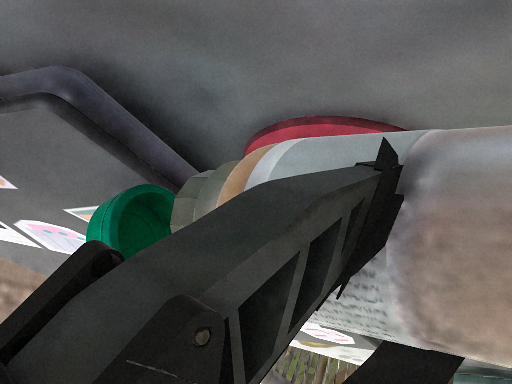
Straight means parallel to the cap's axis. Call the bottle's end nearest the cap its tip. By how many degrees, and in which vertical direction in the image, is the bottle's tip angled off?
14° up
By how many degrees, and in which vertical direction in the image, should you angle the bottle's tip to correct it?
14° down
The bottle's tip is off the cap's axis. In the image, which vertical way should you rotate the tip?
Down
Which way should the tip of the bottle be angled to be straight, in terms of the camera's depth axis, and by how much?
Toward the camera, 5°
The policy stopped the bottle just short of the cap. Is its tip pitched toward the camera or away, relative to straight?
Its tip is pitched away from the camera.
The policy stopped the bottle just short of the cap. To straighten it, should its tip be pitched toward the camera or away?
Its tip should be pitched toward the camera.
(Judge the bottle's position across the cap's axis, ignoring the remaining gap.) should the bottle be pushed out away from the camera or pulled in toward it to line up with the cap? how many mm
pulled in toward the camera, 6 mm
